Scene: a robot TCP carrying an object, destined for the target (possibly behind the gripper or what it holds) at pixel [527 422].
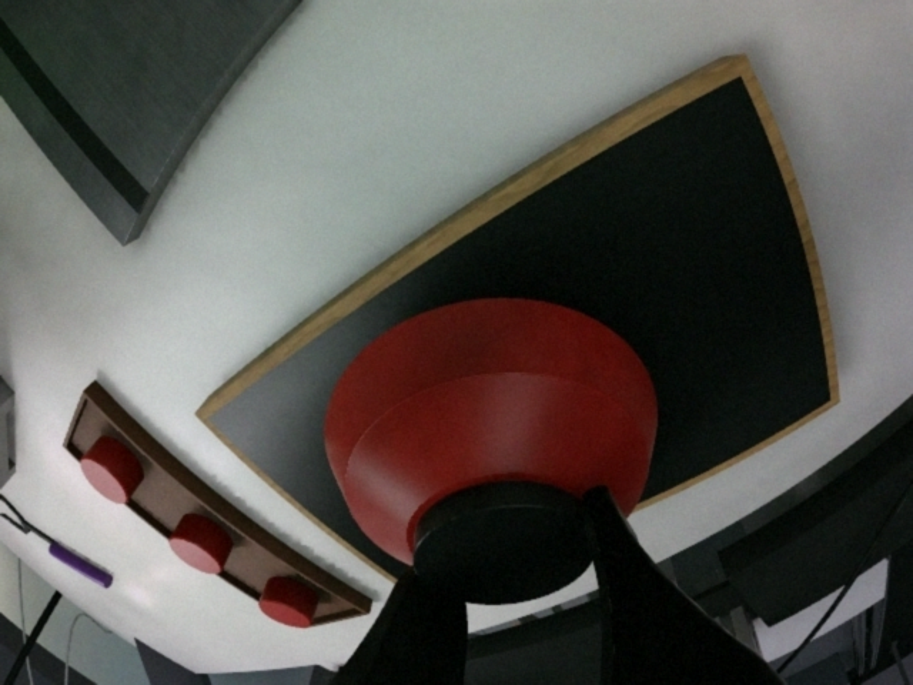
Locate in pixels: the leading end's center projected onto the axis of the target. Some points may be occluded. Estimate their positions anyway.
(530, 457)
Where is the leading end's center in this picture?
(494, 455)
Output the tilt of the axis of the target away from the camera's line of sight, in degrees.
40°
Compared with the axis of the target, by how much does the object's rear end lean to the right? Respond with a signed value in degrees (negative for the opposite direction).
5
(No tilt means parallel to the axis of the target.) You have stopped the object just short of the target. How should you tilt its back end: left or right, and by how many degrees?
Left, 5°
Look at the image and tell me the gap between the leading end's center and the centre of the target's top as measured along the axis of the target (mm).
17.2 mm
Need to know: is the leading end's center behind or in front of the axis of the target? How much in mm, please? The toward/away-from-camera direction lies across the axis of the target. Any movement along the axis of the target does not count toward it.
in front, 1.5 mm
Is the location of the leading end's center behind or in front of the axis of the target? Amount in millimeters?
in front, 1.5 mm
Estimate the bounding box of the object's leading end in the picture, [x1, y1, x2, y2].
[325, 298, 656, 551]
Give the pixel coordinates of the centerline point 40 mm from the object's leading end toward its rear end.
(506, 563)
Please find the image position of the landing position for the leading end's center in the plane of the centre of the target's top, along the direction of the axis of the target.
(495, 420)
